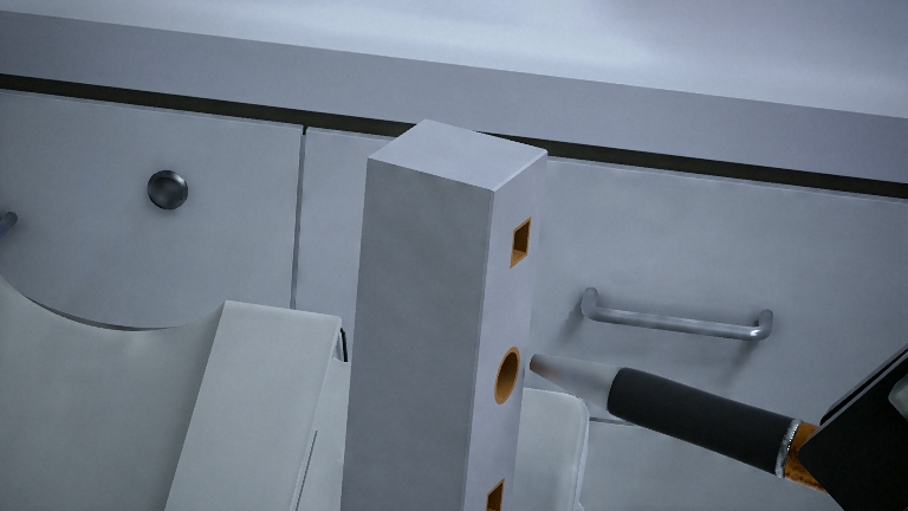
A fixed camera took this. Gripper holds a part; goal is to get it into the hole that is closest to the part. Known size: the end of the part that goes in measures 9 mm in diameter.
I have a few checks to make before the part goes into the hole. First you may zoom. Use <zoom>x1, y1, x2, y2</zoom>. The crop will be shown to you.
<zoom>440, 260, 670, 490</zoom>
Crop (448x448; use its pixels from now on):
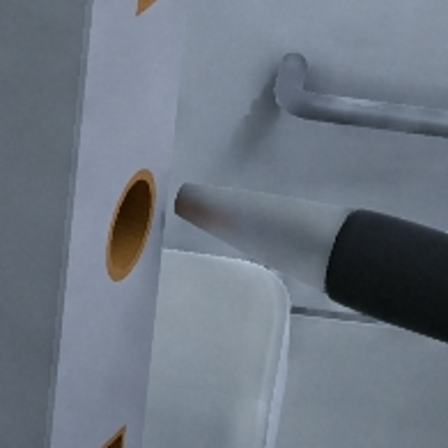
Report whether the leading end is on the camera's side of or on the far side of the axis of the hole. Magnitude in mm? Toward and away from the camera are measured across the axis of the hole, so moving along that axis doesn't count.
Far side, 8.4 mm
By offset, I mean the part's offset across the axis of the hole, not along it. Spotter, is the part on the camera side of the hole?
No
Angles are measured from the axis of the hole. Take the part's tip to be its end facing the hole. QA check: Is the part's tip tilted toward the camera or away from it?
The tip is tilted 4° toward the camera.
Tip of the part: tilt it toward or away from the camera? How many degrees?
Away, 4°
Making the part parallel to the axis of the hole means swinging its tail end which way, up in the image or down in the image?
Up
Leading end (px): (180, 198)
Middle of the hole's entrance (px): (130, 225)
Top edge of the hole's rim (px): (143, 179)
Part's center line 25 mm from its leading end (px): (403, 273)
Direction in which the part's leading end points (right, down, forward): [-0.90, -0.30, 0.31]
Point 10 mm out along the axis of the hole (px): (220, 250)
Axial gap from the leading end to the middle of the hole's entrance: 1.4 mm
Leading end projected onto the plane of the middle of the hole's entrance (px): (167, 194)
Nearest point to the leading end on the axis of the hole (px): (143, 228)
